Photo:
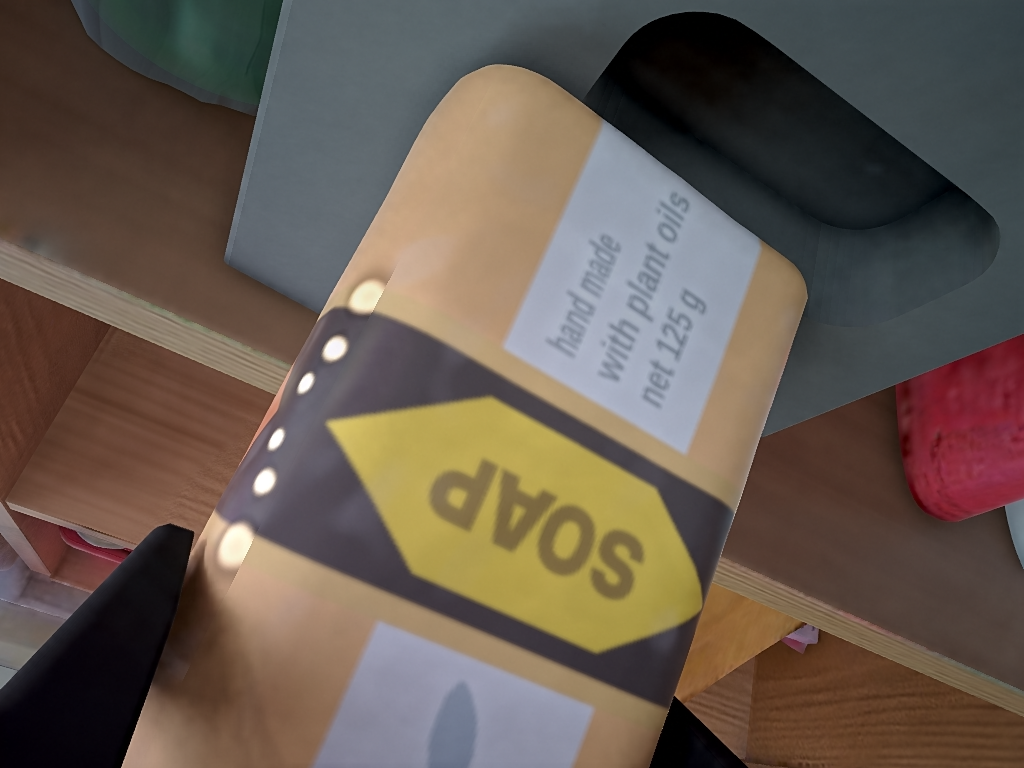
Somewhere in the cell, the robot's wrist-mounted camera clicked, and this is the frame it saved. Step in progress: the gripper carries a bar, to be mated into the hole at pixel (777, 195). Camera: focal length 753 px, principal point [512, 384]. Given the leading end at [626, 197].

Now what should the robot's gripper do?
Swing the bar's tail end 6 degrees right and 14 degrees toward the camera, pivoting on its leading end. Roll it 6 degrees counterclockwise, as seen from its tail end. Move the bar 19.0 mm right. Then push it straight in.
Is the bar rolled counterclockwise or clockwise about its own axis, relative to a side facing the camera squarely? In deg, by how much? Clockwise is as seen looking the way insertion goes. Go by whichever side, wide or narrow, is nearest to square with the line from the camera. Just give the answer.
23 degrees clockwise
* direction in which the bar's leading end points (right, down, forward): [0.39, -0.88, 0.25]
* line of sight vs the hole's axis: 42 degrees
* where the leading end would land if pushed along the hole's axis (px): [637, 164]
